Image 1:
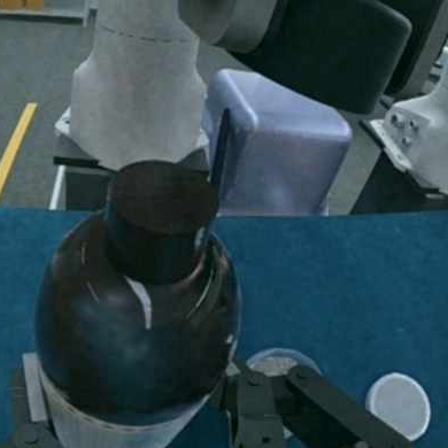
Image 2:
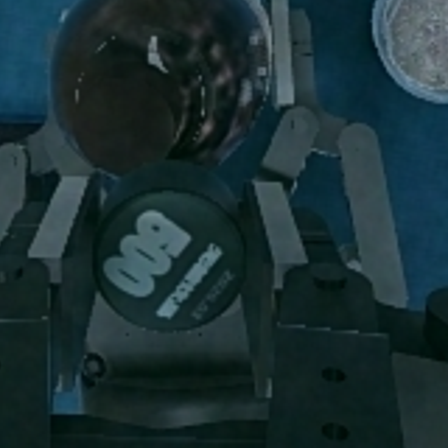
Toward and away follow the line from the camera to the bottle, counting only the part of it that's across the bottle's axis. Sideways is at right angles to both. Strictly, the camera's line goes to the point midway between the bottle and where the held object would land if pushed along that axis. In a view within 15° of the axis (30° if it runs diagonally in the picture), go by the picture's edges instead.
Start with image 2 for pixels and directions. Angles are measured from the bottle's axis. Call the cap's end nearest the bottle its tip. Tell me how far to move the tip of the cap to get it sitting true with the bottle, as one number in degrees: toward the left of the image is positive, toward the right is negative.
-6°
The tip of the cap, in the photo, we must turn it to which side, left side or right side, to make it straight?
right
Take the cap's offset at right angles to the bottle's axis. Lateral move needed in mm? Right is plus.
-18.2 mm
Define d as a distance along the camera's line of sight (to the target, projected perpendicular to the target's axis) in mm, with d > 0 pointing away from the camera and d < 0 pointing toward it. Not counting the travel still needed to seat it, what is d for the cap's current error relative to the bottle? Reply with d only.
2.3
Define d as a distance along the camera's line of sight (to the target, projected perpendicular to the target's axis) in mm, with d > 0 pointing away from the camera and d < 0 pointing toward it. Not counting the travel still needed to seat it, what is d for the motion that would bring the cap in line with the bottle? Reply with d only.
-2.3
